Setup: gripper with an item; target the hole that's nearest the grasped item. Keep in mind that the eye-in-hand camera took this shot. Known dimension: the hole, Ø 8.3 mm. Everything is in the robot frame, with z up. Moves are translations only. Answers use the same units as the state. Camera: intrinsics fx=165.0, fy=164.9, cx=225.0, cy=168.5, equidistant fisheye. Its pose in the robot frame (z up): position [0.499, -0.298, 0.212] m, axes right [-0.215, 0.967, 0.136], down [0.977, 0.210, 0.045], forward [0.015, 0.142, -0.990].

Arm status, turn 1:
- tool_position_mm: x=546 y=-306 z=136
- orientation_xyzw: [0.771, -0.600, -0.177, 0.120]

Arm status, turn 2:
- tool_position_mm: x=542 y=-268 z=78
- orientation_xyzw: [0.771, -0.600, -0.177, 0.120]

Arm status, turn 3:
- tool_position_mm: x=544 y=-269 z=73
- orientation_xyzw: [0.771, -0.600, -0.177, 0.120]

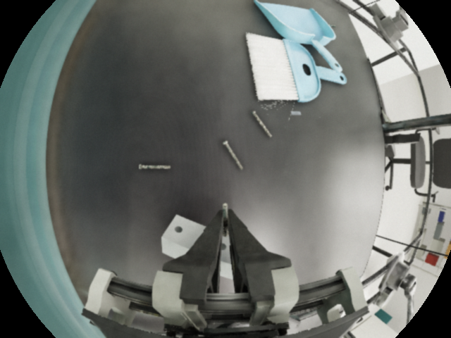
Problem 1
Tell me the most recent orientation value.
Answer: [0.771, -0.600, -0.177, 0.120]
